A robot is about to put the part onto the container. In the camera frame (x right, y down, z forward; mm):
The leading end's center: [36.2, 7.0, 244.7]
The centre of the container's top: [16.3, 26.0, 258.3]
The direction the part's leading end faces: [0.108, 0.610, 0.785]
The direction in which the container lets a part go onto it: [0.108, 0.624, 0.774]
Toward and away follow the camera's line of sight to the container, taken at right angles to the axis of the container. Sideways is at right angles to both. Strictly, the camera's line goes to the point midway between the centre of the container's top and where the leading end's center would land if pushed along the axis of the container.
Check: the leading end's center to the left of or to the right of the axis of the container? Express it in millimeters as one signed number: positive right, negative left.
+22.1
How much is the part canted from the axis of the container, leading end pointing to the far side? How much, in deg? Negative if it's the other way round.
+1
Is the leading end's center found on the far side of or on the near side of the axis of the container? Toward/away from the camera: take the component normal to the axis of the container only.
Far side
